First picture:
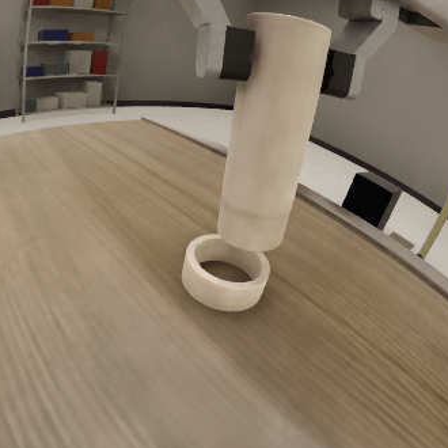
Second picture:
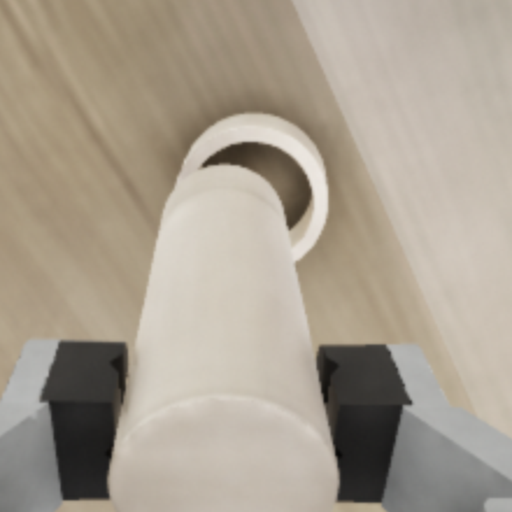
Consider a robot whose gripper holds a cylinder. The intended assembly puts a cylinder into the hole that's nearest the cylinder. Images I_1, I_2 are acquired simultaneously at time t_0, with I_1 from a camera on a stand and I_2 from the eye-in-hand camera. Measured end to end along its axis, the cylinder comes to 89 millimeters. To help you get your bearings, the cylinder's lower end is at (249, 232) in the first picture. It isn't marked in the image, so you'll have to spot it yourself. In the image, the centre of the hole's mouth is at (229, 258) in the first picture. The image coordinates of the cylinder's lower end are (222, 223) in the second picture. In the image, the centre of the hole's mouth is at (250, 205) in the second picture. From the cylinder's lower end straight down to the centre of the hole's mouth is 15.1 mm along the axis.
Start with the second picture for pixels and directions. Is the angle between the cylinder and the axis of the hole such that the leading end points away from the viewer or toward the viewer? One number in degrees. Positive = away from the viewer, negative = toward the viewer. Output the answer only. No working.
1
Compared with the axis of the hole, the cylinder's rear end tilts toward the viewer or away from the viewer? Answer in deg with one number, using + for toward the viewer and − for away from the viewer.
1
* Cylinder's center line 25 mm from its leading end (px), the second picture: (223, 268)
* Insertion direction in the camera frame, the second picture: [0.11, -0.51, 0.85]
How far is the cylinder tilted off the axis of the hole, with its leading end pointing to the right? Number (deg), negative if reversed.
-6
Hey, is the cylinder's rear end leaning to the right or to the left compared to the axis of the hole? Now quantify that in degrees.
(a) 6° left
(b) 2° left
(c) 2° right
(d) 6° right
d
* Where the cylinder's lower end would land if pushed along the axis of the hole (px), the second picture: (228, 202)
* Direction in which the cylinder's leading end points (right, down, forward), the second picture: [0.01, -0.51, 0.86]
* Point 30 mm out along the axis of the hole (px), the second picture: (242, 253)
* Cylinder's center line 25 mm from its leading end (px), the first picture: (260, 181)
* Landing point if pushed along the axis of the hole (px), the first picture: (240, 259)
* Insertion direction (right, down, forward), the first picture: [-0.19, 0.77, 0.61]
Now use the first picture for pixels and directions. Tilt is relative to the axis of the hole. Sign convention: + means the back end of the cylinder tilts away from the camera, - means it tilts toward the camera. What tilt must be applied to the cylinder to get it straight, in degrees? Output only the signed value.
+3
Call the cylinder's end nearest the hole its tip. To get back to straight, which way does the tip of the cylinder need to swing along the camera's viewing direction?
Toward the camera
